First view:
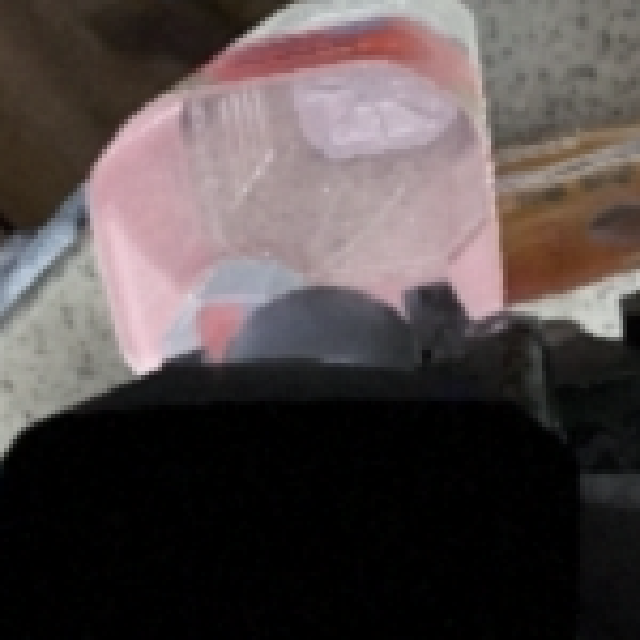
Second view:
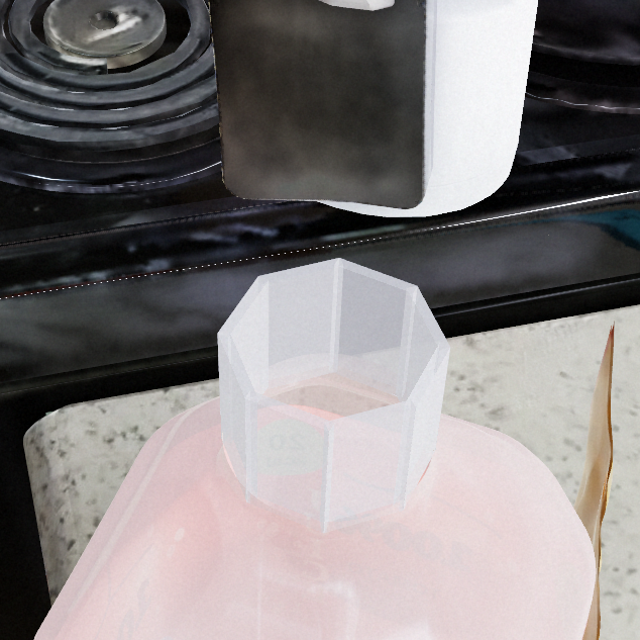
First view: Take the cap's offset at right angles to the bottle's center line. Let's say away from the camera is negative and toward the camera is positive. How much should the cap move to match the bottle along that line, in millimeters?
-10 mm
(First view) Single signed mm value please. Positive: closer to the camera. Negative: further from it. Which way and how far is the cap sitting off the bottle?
10
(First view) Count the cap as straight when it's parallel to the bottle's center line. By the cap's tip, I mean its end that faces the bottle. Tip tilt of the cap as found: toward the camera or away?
As found, the tip is tilted 3.0° away from the camera.
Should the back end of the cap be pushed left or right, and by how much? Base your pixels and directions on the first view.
Left, 8.5°
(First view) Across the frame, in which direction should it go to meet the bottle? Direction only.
left
